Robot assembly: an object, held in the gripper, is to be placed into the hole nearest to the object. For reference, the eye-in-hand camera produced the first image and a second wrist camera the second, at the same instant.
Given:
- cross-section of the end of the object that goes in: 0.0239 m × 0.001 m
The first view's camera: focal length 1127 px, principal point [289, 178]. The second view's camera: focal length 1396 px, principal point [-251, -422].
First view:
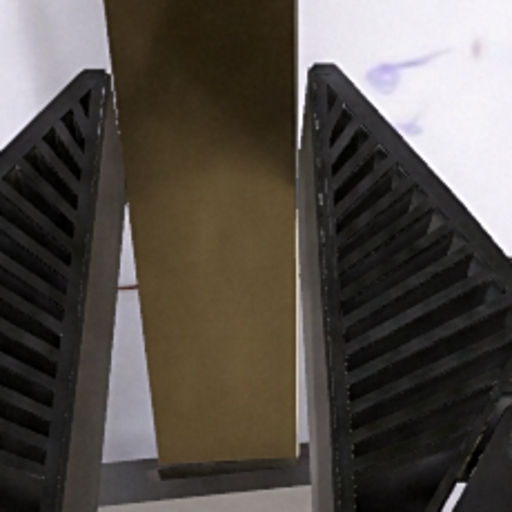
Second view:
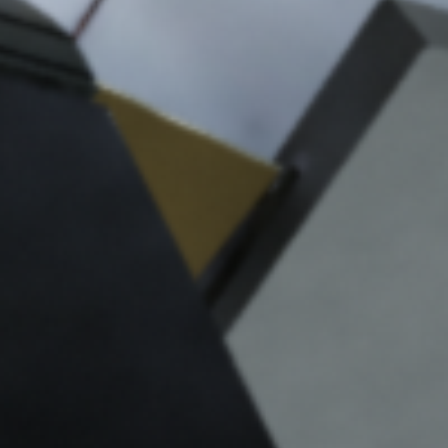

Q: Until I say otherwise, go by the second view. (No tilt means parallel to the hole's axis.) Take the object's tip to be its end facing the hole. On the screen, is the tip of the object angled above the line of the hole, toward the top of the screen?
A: No
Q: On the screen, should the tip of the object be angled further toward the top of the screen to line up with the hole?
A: Yes
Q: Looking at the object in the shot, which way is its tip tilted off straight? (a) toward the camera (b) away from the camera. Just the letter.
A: a
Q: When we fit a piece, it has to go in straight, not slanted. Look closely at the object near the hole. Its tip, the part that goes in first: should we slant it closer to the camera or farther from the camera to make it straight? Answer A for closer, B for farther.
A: B
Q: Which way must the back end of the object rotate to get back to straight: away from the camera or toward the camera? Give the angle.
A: Toward the camera, 8°
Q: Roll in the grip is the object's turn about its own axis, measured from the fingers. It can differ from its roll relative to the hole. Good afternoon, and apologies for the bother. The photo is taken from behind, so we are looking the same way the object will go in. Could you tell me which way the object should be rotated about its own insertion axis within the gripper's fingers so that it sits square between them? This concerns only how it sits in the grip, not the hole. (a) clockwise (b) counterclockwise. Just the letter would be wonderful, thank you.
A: a
